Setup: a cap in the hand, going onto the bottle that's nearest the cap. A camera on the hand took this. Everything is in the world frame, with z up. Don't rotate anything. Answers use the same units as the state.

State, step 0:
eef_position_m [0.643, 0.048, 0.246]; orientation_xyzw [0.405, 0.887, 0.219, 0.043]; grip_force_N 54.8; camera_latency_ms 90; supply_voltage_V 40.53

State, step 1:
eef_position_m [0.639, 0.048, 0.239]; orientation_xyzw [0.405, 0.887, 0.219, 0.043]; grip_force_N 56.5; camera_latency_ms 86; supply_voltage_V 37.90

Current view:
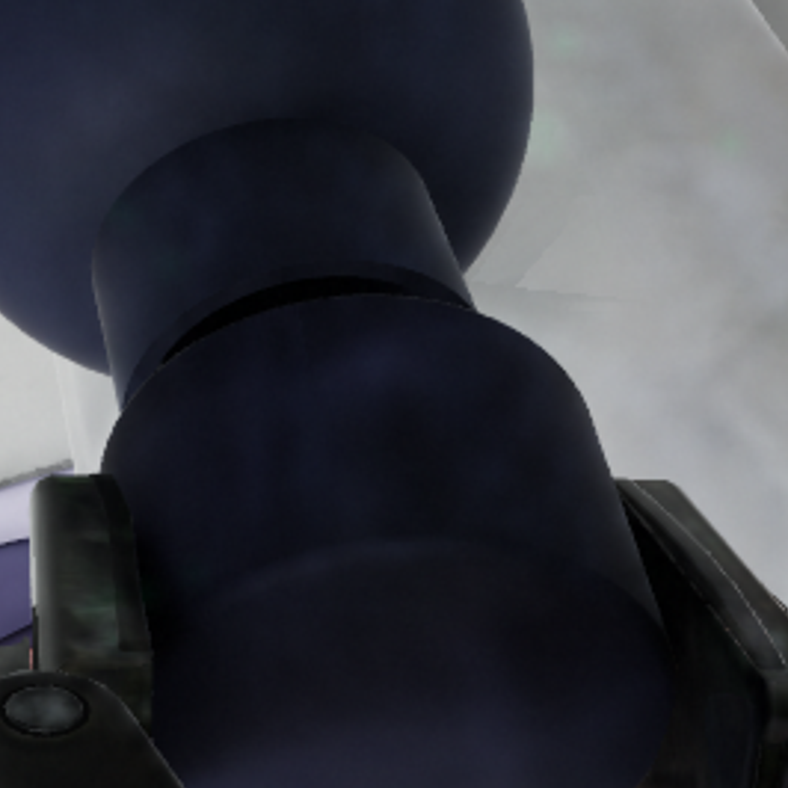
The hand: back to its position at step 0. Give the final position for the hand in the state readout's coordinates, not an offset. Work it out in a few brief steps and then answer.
Now at [0.639, 0.048, 0.239]
Move by [0.004, 0.000, 0.007]
x: 0.639 + 0.004 = 0.643
y: 0.048 + 0.000 = 0.048
z: 0.239 + 0.007 = 0.246
=> [0.643, 0.048, 0.246]
